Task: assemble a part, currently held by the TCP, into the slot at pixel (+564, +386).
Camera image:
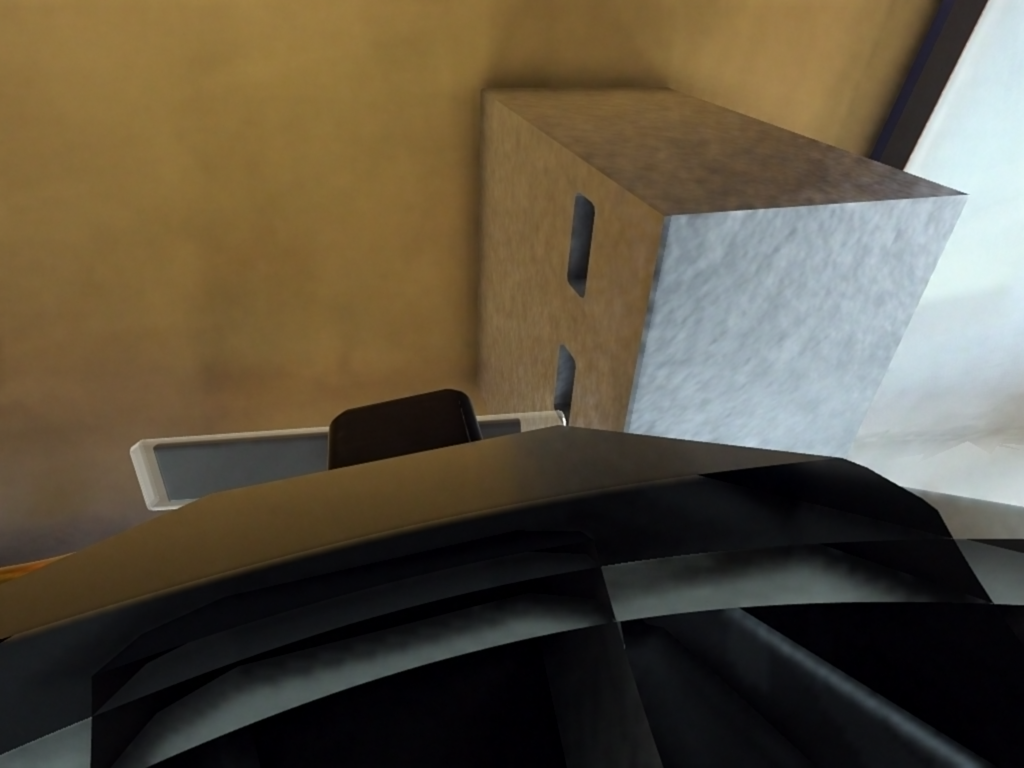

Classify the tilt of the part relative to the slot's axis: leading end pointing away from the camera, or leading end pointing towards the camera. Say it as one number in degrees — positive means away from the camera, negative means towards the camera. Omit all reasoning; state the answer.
-16
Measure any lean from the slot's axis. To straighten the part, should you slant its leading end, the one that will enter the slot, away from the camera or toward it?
away
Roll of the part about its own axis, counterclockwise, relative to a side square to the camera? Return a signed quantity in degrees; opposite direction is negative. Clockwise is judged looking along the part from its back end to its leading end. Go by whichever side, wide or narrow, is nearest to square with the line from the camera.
-26
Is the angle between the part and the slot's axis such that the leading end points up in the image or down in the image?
Down
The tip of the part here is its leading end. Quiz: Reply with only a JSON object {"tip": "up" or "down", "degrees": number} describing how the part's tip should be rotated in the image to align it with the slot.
{"tip": "up", "degrees": 5}
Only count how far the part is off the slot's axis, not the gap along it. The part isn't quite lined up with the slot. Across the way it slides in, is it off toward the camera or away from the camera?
toward
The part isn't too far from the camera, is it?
No, it isn't.
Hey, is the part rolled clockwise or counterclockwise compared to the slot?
Counterclockwise
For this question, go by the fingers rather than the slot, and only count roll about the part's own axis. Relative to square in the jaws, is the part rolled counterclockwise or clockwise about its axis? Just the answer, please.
Counterclockwise
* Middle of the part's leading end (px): x=565, y=446
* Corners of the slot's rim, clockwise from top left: x=560, y=339, x=576, y=361, x=567, y=432, x=553, y=408
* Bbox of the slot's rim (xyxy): [553, 339, 576, 432]
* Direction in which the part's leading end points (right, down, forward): [1.00, -0.07, -0.01]
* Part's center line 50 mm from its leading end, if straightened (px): x=233, y=504
